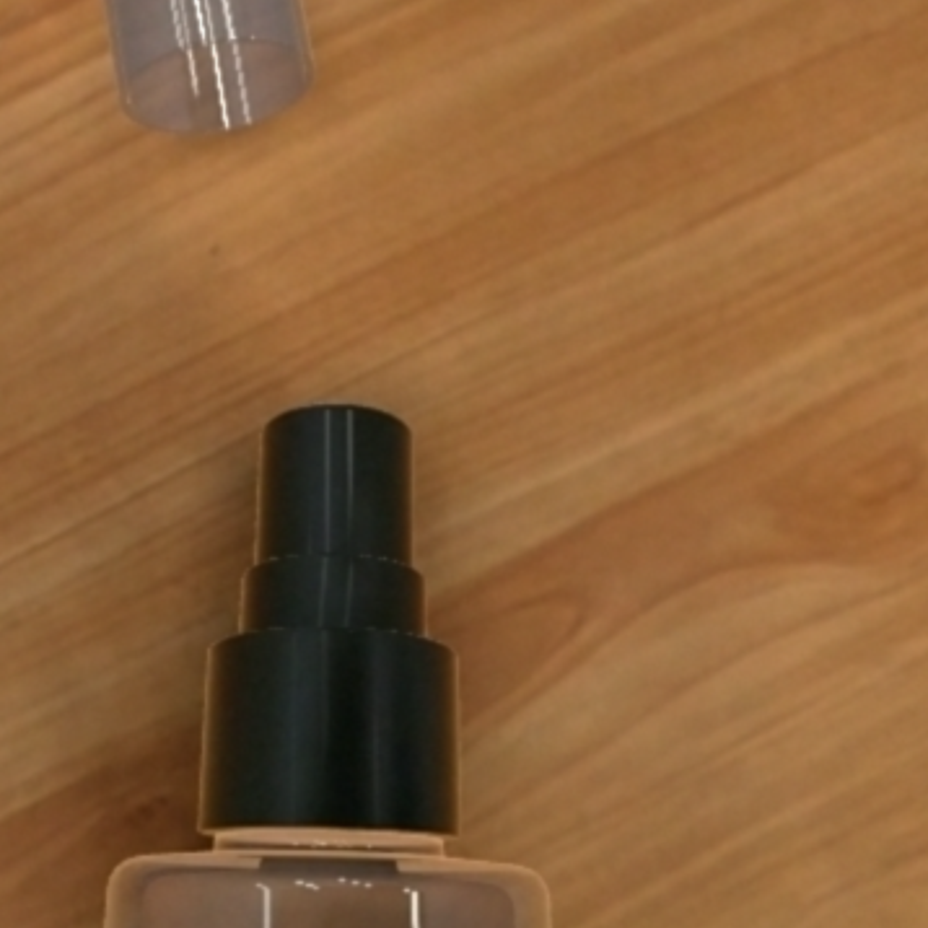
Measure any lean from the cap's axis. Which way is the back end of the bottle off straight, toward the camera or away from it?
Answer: Toward the camera, by 13°.
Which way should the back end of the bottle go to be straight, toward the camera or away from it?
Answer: Away from the camera, by 13°.
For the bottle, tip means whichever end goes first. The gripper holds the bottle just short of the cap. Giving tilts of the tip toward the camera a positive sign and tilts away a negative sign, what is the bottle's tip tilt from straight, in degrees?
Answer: -13°
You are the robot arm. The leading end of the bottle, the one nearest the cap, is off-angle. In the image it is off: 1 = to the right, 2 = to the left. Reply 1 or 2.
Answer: 1
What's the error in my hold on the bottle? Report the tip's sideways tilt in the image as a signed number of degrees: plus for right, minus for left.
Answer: 11°
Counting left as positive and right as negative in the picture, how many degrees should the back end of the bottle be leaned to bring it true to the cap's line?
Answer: -11°
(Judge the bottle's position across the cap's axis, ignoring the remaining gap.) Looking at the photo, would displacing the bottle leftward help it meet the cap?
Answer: Yes
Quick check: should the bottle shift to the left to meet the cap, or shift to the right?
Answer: It should shift to the left.
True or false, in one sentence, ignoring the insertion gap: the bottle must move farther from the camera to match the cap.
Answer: False, it must not move farther from the camera.
